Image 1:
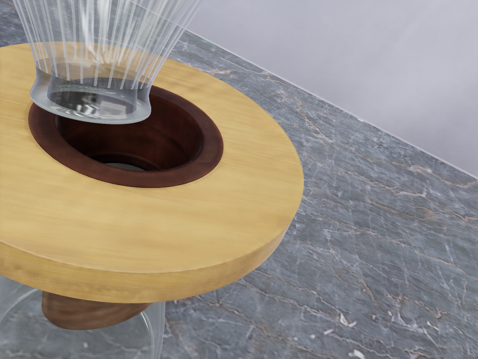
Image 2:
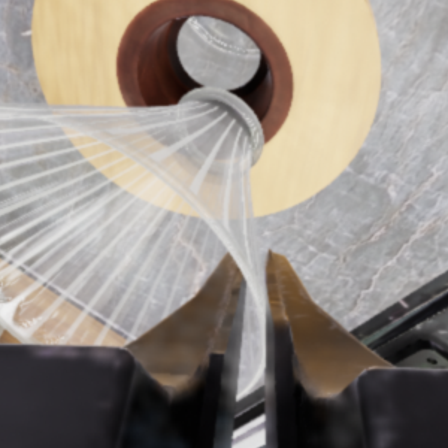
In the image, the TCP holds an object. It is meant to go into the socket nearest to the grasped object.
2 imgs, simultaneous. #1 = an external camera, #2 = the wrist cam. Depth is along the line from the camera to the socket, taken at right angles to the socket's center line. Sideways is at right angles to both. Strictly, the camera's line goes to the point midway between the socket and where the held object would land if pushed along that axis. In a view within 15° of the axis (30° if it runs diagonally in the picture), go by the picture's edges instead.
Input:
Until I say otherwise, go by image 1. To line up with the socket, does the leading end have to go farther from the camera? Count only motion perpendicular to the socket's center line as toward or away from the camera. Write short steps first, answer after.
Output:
Image 1: leading end at [92, 105], socket at [133, 124]
Image 2: leading end at [219, 131], socket at [204, 84]
Let g be the gap along the axis, d the offset away from image 1's camera, and s the offset to the right in image 1
s ≈ -12.6 mm
In image 1 it looks 3.1 mm out along the axis: 0.84 g + 0.54 d + 0.03 s = 3.1
In image 2 it looks 11.1 mm across the axis (right is positive): -0.93 d - 0.38 s = 11.1
Solving: g = 8.5 mm, d = -6.8 mm
Final answer: Yes
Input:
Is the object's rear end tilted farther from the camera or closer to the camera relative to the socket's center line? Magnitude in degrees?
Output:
15° farther
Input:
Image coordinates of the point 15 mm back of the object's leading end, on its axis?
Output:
[98, 54]
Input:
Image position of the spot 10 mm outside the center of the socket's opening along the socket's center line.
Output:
[137, 98]
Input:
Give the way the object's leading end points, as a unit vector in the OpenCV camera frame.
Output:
[-0.23, 0.90, 0.38]
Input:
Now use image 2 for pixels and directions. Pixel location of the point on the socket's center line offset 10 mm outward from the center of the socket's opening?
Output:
[198, 98]
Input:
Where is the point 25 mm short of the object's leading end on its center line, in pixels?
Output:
[186, 169]
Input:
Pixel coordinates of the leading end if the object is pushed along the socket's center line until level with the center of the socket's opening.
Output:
[223, 119]
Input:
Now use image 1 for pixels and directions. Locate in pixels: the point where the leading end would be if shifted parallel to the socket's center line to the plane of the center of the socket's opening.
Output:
[90, 129]
